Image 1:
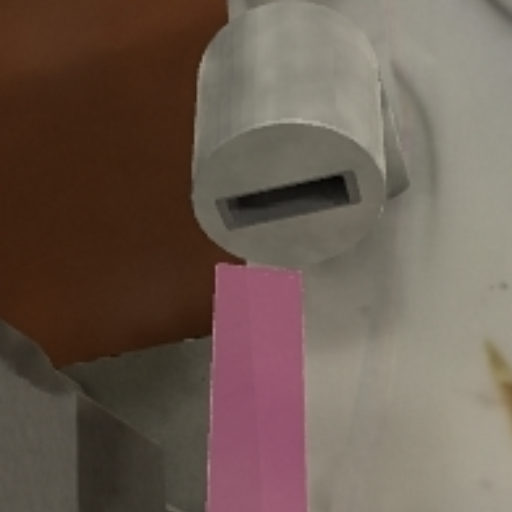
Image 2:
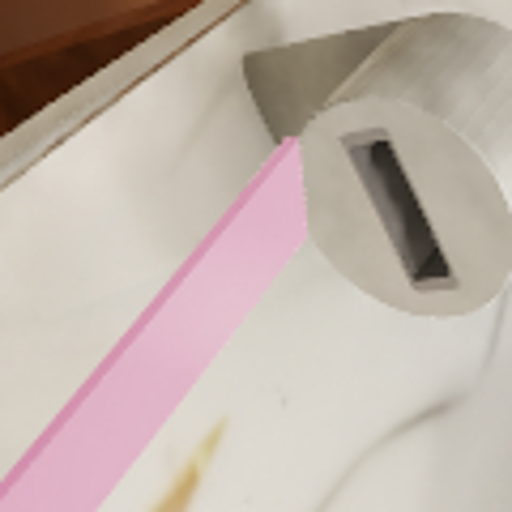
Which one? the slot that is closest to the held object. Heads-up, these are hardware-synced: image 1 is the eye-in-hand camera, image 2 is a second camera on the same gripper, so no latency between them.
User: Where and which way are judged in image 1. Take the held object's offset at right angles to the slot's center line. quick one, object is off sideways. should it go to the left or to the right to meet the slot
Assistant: to the right

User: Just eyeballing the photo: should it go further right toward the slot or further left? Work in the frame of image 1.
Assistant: It should go further right.

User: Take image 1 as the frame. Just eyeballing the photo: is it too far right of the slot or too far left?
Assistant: It's too far left.

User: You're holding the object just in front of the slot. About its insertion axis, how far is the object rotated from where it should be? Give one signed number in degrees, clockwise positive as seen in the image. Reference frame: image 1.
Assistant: +26°

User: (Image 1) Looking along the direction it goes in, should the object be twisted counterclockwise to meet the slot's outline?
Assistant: Yes.

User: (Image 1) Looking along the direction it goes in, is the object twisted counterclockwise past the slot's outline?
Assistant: No.

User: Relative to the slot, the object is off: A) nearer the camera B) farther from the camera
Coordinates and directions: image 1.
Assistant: B

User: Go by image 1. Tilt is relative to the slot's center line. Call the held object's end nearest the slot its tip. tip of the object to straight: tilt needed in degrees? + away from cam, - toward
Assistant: -4°

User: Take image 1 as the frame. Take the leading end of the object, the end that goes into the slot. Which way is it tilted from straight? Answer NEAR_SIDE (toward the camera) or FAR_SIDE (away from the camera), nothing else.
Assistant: FAR_SIDE

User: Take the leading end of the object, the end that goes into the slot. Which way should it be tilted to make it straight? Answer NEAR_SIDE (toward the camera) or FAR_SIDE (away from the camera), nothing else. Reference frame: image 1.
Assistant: NEAR_SIDE
